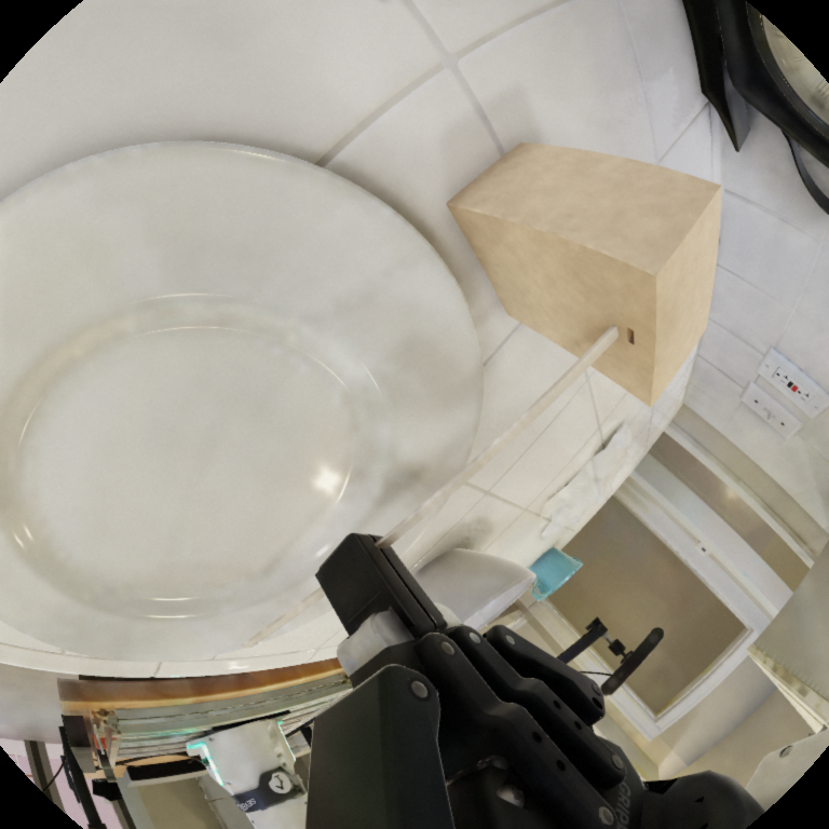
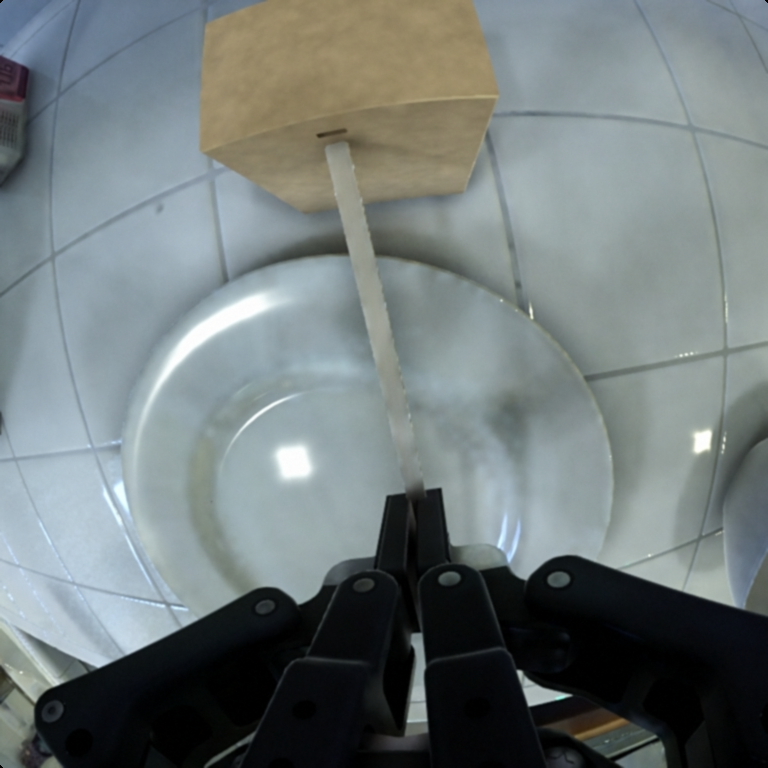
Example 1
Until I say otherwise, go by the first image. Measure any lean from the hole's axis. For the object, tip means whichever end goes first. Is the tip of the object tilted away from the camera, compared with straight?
No
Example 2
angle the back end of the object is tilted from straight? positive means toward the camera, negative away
-7.4°
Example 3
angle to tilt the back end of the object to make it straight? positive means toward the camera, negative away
+7.4°
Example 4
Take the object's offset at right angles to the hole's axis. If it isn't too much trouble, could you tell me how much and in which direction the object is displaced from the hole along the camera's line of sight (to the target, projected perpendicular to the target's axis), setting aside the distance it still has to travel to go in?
1.6 mm away from the camera
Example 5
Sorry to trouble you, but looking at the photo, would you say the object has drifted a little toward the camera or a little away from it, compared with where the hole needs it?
away
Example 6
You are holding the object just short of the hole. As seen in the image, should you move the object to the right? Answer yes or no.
Yes
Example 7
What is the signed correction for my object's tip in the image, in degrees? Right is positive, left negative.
-4.2°
